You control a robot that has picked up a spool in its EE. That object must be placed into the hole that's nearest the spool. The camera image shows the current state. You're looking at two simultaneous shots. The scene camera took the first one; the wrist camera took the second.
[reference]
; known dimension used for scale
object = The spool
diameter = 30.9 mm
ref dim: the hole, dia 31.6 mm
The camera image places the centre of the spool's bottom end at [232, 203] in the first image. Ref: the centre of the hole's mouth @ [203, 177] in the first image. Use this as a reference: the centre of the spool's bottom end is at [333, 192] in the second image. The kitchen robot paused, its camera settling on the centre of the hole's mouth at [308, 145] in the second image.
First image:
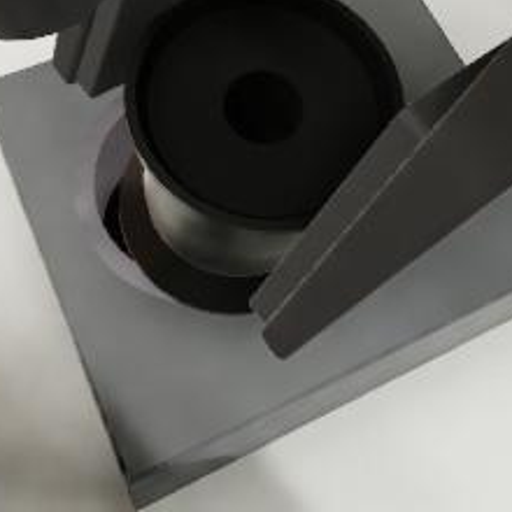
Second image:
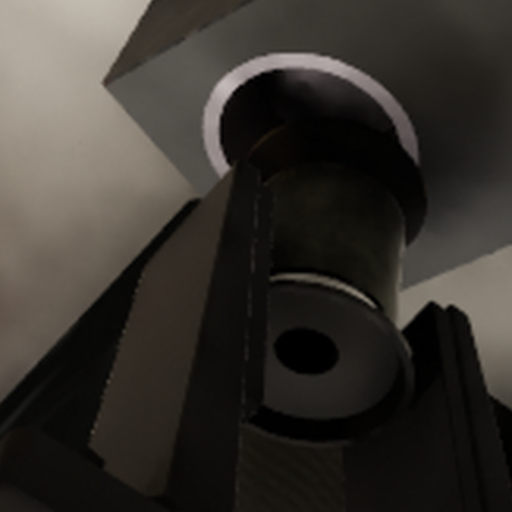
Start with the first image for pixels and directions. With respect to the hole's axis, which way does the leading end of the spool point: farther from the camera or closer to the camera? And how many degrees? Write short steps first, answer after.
Leading end at [232, 203]
30 mm back along its center line: [262, 110]
If it were straight, that would be at [246, 103]
The difference has a component of 5.5 px closer to the camera
At about 7.84 px/mm, that's 5.5 / 7.84 = 0.7 mm
Its rear end leans asin(0.7 / 30) = 1° that way, so its leading end points farther from the camera
Answer: Farther, 1°

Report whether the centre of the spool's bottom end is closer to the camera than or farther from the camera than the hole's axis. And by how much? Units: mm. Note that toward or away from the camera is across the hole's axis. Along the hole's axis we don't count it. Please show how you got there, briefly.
The first image: leading end at [232, 203], hole at [203, 177]
The second image: leading end at [333, 192], hole at [308, 145]
Let g be the gap along the axis, d the offset away from the first image's camera, and s the offset to the right in the first image
s ≈ 4.4 mm
In the first image it looks -3.4 mm out along the axis: 0.4 g + 0.92 d - 0.04 s = -3.4
In the second image it looks 5.8 mm out along the axis: 0.67 g - 0.68 d - 0.28 s = 5.8
Solving: g = 4.8 mm, d = -5.6 mm
Answer: Closer, 5.6 mm
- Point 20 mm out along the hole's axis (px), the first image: [208, 115]
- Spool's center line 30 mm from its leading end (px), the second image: [307, 345]
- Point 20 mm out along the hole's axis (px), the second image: [281, 233]
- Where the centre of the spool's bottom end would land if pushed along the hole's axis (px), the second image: [339, 172]
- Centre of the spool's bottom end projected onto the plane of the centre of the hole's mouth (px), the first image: [230, 216]
